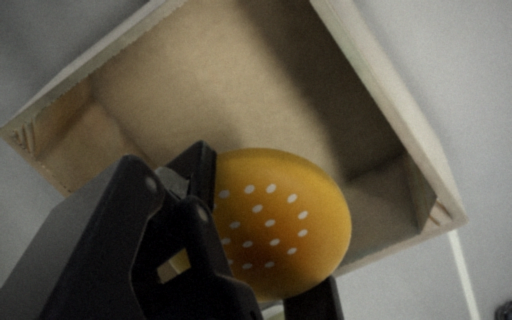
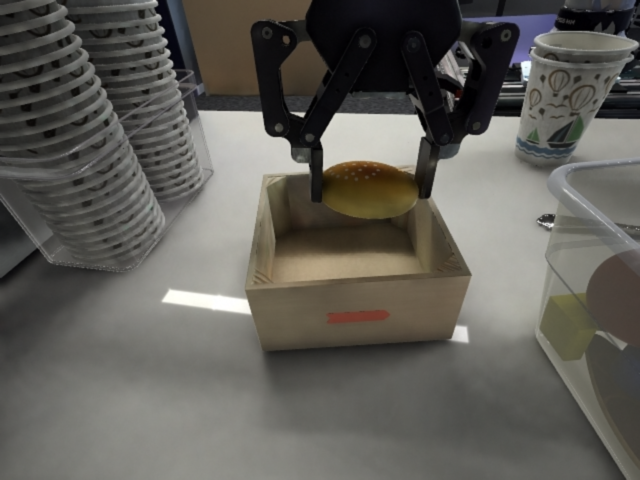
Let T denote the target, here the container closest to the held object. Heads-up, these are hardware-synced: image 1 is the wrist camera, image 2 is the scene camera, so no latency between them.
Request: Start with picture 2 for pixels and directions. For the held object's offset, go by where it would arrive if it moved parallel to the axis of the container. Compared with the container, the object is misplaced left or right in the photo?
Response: Right

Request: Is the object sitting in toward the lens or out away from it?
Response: out

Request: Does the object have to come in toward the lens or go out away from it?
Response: in

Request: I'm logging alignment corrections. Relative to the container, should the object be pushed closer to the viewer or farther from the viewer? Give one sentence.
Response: It should be pushed closer to the viewer.

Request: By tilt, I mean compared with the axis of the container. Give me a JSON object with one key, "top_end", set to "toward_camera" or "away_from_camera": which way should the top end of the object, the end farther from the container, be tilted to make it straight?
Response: {"top_end": "toward_camera"}

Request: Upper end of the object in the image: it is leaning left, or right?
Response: right
